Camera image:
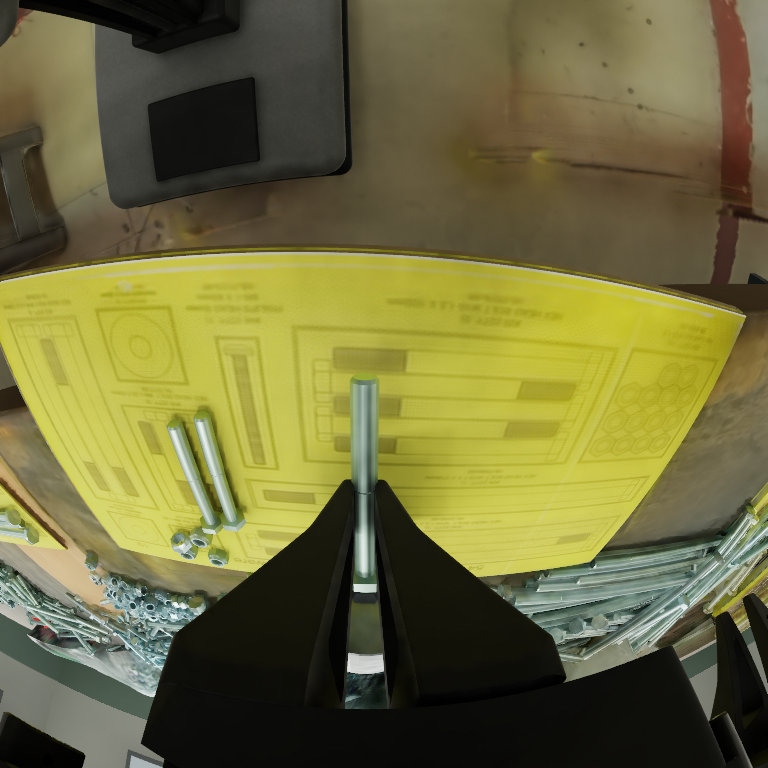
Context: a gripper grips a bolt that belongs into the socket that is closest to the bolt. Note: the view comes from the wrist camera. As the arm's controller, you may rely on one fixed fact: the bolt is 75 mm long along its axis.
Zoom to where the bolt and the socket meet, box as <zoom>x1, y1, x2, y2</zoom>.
<zoom>200, 450, 430, 680</zoom>
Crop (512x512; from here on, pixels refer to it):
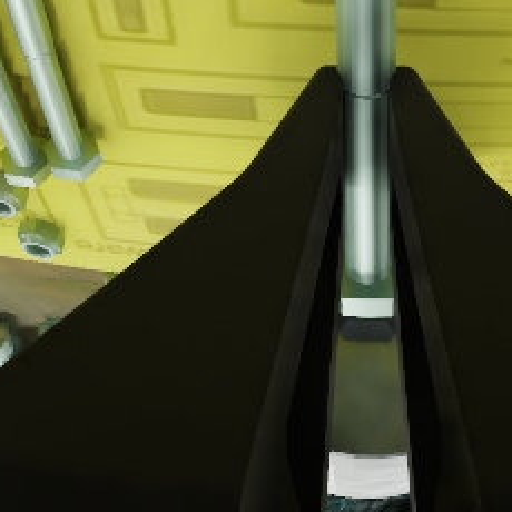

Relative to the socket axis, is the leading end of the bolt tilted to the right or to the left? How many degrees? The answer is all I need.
right, 2°

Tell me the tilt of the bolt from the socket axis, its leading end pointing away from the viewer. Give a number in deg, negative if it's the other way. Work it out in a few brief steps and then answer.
If it were straight, the bolt would be seen about 25° from end-on
It's seen about 41° from end-on
Its rear end leans 41 - 25 = 16° away from the viewer, so its leading end points toward the viewer
So: -16

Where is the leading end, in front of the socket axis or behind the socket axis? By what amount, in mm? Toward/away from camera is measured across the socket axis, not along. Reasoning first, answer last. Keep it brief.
Leading end at (368, 289), socket at (367, 307)
Gap along the axis ≈ 20.0 mm
Pushed straight in, it lands at (367, 333)
Its miss has a component of 26.2 px toward the viewer
Scale that way ≈ 4.88 px/mm
Offset = 26.2 / 4.88 = 5.4 mm
So: in front, 5.4 mm

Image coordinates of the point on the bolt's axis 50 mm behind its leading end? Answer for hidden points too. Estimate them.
(366, 27)

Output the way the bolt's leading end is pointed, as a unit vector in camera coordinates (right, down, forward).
[-0.02, 0.94, 0.33]

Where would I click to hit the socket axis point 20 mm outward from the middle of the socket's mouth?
(369, 260)

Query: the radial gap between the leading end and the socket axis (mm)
5.4 mm
